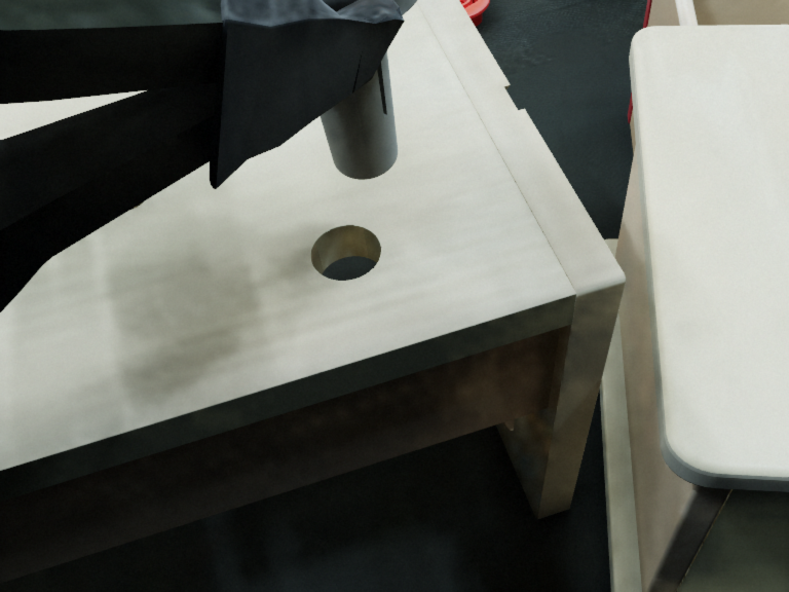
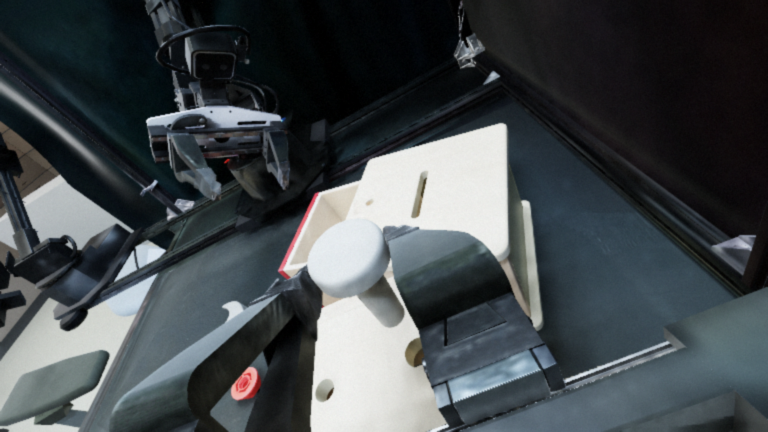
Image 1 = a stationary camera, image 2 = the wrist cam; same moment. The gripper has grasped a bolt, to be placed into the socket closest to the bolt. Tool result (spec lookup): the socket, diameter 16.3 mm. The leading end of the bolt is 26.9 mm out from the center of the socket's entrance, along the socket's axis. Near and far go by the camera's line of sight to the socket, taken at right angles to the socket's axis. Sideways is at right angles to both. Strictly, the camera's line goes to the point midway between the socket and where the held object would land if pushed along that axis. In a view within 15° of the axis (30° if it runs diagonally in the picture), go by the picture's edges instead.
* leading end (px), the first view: [365, 154]
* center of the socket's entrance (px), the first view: [345, 252]
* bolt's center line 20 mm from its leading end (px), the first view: [351, 85]
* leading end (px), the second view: [392, 315]
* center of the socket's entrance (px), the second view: [419, 352]
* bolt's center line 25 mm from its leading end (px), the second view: [372, 288]
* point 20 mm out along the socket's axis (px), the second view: [403, 335]
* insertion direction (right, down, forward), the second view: [0.45, 0.66, 0.60]
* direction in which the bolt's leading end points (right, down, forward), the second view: [0.37, 0.67, 0.65]
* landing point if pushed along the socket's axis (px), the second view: [413, 338]
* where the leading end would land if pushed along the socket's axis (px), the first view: [378, 237]

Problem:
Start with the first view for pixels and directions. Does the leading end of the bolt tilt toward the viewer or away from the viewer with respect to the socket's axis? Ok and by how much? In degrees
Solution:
5° away

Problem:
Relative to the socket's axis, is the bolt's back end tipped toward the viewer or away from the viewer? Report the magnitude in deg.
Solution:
5° toward

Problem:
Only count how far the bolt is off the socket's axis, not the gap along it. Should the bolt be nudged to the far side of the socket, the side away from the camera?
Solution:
No

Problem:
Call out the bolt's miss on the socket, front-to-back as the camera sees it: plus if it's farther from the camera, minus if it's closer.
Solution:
+3 mm
